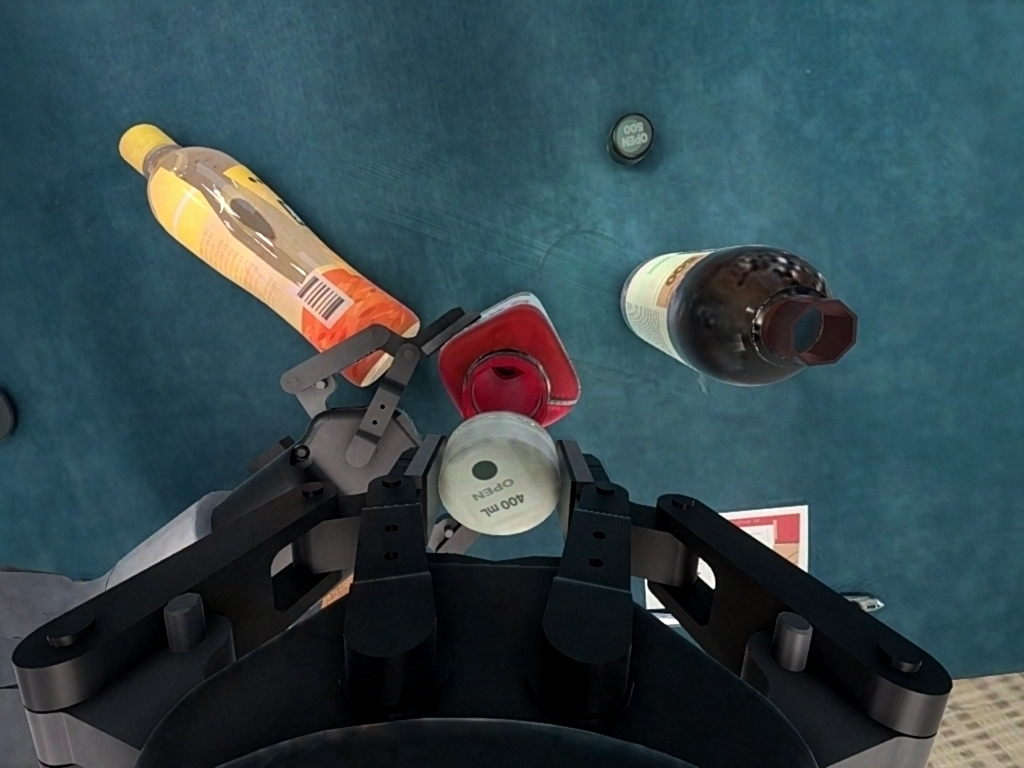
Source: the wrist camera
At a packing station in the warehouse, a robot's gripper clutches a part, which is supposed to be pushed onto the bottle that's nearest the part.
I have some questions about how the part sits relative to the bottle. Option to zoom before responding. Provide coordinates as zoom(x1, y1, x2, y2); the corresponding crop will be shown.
zoom(410, 300, 650, 540)
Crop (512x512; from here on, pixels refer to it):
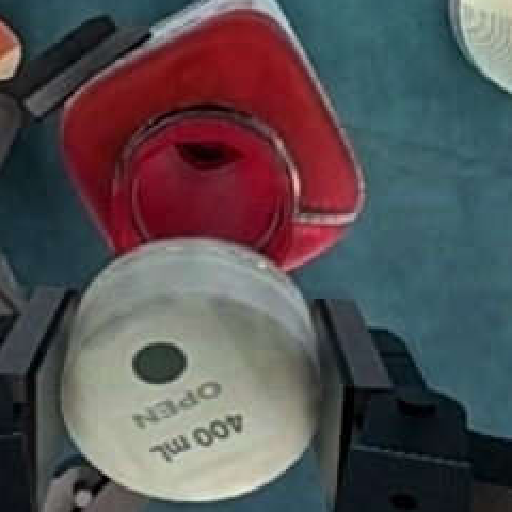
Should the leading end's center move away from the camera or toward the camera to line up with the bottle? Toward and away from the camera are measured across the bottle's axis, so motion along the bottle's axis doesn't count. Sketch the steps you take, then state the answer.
Leading end at [194, 338], bottle at [202, 223]
Gap along the axis ≈ 19.8 mm
Pushed straight on, it lands at [199, 296]
Its miss has a component of 72.9 px away from the camera
Scale that way ≈ 5.03 px/mm
Offset = 72.9 / 5.03 = 14.5 mm
Answer: Toward
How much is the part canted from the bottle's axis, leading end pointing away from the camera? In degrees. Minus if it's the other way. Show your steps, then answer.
Leading end at [194, 338]
10 mm back along its center line: [192, 376]
If it were straight, that would be at [190, 364]
The difference has a component of 11.6 px away from the camera
At about 5.75 px/mm, that's 11.6 / 5.75 = 2.0 mm
Its rear end leans asin(2.0 / 10) = 12° that way, so its leading end points toward the camera
Answer: -12
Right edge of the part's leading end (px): [311, 351]
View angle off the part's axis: 36°
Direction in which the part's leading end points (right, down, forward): [0.01, -0.44, 0.90]
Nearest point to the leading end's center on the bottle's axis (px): [197, 257]
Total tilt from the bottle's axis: 12°
